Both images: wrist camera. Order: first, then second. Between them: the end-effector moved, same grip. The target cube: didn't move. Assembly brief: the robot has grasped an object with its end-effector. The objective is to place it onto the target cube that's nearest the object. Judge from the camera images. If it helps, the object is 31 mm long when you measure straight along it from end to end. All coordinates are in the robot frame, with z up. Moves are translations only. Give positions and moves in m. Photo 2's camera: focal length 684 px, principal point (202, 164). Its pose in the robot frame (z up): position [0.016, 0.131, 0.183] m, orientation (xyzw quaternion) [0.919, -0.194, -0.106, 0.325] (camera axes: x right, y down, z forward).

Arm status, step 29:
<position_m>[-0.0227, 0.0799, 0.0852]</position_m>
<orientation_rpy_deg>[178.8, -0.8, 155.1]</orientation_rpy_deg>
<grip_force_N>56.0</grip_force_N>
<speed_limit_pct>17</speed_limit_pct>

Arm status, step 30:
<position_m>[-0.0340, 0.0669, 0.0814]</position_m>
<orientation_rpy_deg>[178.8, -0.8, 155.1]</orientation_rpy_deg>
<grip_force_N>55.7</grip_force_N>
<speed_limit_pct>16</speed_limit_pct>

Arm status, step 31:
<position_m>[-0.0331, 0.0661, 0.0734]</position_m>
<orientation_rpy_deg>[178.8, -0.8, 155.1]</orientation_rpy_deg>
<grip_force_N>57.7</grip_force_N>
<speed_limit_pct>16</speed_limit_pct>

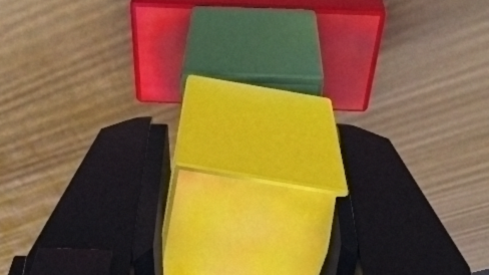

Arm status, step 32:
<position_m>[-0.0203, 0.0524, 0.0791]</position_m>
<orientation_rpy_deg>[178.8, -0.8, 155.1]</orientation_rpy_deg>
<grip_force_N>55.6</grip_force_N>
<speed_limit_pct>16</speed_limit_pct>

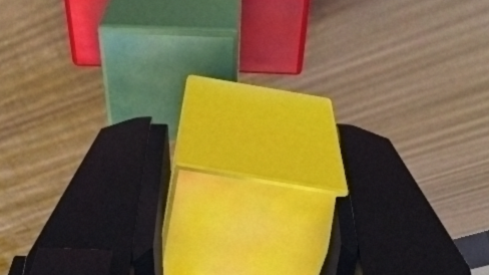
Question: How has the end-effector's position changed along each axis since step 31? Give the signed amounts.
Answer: [0.0128, -0.0137, 0.0057]
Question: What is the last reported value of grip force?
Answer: 55.6 N
